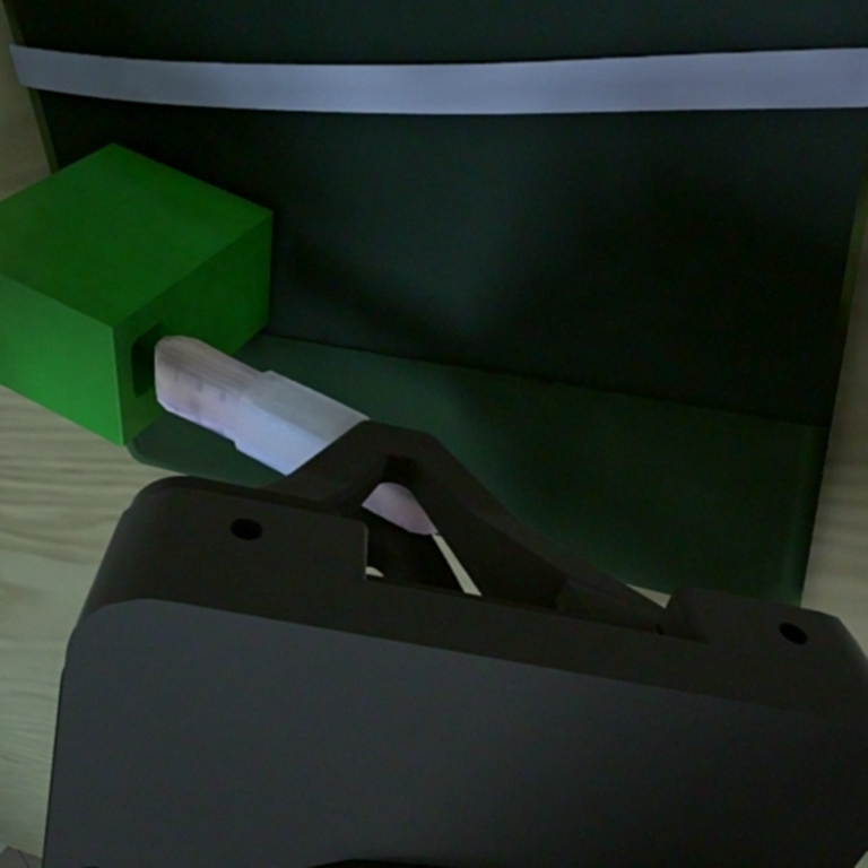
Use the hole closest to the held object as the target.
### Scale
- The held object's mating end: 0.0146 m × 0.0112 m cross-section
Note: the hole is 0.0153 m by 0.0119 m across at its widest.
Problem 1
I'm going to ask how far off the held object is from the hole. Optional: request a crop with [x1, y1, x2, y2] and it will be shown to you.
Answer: [0, 140, 410, 550]
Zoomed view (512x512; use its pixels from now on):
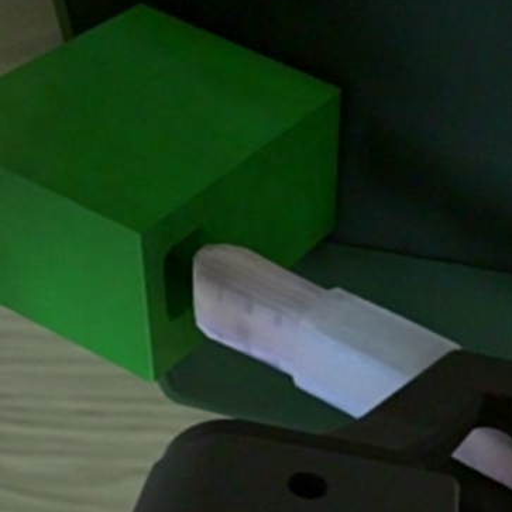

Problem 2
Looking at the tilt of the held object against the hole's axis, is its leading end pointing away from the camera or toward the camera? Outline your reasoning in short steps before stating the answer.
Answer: Leading end at x=201, y=280
30 mm back along its center line: x=365, y=360
If it were straight, that would be at x=362, y=359
The difference has a component of 2.7 px away from the camera
At about 2.4 px/mm, that's 2.7 / 2.4 = 1.1 mm
Its back end leans asin(1.1 / 30) = 2° that way, so its leading end points toward the camera
=> toward

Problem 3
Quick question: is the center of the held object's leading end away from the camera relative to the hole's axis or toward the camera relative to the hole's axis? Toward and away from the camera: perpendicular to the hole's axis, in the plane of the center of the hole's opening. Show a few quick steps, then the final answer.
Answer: Leading end at x=201, y=280, hole at x=189, y=272
Gap along the axis ≈ 6.5 mm
Pushed straight in, it lands at x=167, y=263
Its miss has a component of 23.0 px toward the camera
Scale that way ≈ 3.31 px/mm
Offset = 23.0 / 3.31 = 6.9 mm
=> toward

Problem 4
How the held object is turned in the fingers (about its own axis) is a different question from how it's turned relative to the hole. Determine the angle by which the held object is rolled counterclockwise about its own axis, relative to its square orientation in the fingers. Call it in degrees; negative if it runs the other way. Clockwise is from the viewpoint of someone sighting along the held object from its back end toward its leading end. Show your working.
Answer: Across its leading end, its midline runs from x=186, y=292 to x=215, y=268
Square in the fingers, that would run from x=187, y=287 to x=215, y=272
So it's rolled about 14° counterclockwise
=> 14
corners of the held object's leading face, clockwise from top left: x=185, y=259, x=215, y=236, x=215, y=298, x=187, y=323
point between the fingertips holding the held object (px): x=481, y=408
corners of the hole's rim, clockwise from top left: x=162, y=254, x=210, y=218, x=213, y=289, x=167, y=326
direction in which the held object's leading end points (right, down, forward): [-0.89, -0.42, 0.19]
